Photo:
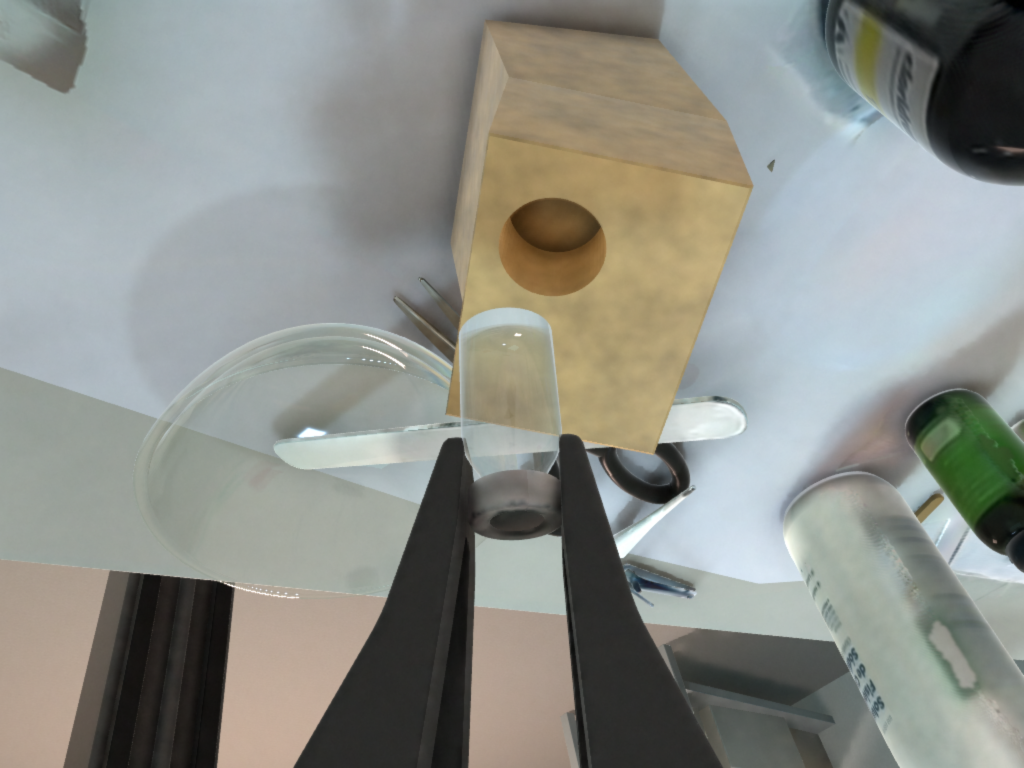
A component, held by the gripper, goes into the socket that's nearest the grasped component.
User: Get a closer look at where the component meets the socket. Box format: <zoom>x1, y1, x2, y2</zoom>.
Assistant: <zoom>360, 130, 850, 620</zoom>
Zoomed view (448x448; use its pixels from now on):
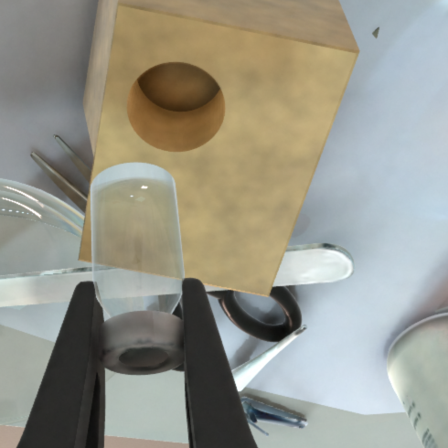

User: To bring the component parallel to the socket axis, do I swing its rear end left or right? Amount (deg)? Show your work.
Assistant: Leading end at (133, 188)
30 mm back along its center line: (142, 335)
If it were straight, that would be at (113, 292)
The difference has a component of 34.3 px right
At about 6.27 px/mm, that's 34.3 / 6.27 = 5.5 mm
Its rear end leans asin(5.5 / 30) = 11° that way, so its leading end points left
Answer: 11° left

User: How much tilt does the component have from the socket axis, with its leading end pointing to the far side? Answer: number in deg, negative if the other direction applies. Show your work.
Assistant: If it were straight, the component would be seen about 33° from end-on
It's seen about 54° from end-on
Its rear end leans 54 - 33 = 21° to the far side, so its leading end points to the near side
Answer: -21

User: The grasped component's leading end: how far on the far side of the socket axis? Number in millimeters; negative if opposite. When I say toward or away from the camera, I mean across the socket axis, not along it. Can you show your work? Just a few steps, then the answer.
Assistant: Leading end at (133, 188), socket at (175, 108)
Gap along the axis ≈ 30.0 mm
Pushed straight in, it lands at (146, 116)
Its miss has a component of 12.2 px to the far side
Scale that way ≈ 4.12 px/mm
Offset = 12.2 / 4.12 = 3.0 mm
Answer: 3.0

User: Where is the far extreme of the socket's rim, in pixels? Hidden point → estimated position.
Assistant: (168, 151)

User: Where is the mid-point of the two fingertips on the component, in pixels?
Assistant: (140, 292)

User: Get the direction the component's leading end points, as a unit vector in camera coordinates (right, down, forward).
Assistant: [-0.05, -0.84, 0.54]
